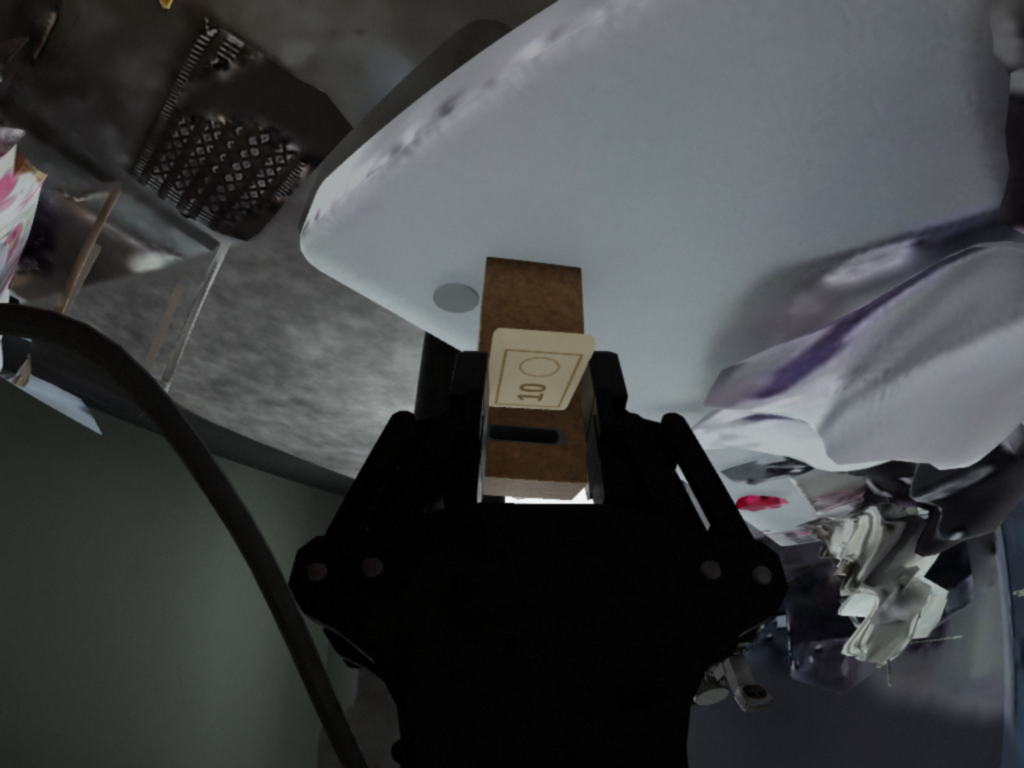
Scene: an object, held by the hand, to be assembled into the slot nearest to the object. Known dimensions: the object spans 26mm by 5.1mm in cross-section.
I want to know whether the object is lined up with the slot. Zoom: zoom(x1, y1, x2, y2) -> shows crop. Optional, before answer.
zoom(390, 280, 590, 480)
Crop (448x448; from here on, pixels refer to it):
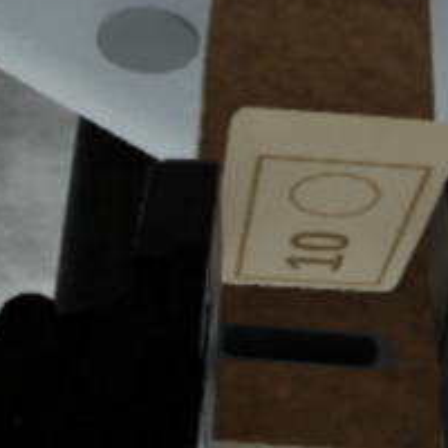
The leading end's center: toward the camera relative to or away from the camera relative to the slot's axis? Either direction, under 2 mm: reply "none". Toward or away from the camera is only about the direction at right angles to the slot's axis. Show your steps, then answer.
Leading end at (303, 275), slot at (300, 346)
Gap along the axis ≈ 37.5 mm
Pushed straight in, it lands at (270, 368)
Its miss has a component of 31.1 px toward the camera
Scale that way ≈ 5.49 px/mm
Offset = 31.1 / 5.49 = 5.7 mm
=> toward
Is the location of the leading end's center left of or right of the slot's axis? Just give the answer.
left
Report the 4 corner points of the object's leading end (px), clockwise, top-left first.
(211, 254), (393, 265), (394, 296), (210, 286)
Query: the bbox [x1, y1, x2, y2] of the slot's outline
[222, 325, 377, 366]
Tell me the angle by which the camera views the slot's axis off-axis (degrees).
23°
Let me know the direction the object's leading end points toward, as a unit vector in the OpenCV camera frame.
[-0.11, 0.46, 0.88]
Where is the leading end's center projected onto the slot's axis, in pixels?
(339, 250)
